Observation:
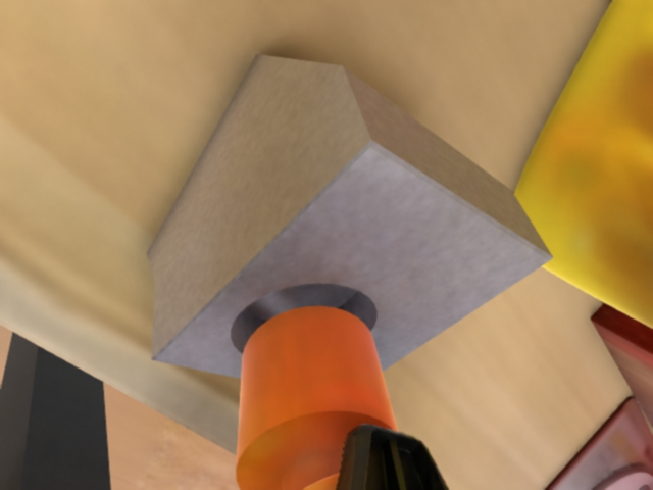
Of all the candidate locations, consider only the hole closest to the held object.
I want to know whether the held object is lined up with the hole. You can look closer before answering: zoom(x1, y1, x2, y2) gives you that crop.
zoom(120, 170, 440, 490)
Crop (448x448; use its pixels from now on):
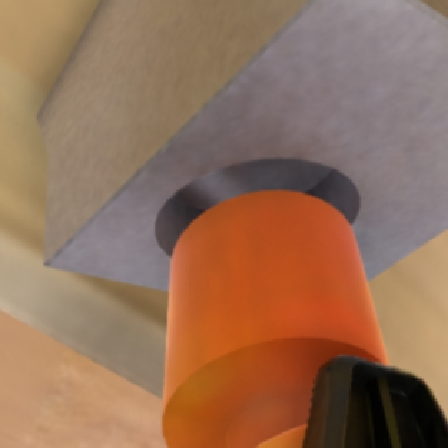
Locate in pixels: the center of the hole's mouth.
(259, 221)
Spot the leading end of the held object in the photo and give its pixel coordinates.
(265, 262)
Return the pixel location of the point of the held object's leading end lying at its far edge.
(276, 323)
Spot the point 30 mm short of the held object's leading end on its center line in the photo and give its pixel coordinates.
(291, 415)
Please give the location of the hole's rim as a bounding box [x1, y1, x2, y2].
[154, 158, 359, 272]
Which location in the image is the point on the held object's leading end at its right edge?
(356, 244)
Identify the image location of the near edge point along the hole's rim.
(248, 160)
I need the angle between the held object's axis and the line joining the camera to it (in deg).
46 deg
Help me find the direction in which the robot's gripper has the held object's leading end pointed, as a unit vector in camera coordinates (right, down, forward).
[-0.15, -0.54, 0.83]
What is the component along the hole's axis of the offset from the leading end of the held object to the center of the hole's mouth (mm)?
7 mm
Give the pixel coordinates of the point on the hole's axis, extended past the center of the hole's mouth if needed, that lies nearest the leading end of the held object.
(266, 256)
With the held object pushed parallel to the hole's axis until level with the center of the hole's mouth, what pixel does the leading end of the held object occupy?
(258, 227)
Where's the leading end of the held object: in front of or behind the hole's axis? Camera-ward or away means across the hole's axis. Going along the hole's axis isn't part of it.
Behind
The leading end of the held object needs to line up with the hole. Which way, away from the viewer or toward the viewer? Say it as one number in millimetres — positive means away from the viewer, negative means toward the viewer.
-2
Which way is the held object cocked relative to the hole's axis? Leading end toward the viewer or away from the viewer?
Away
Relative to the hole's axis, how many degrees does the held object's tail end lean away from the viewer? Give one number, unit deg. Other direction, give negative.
-16
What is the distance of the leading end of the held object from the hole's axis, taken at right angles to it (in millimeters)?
2 mm
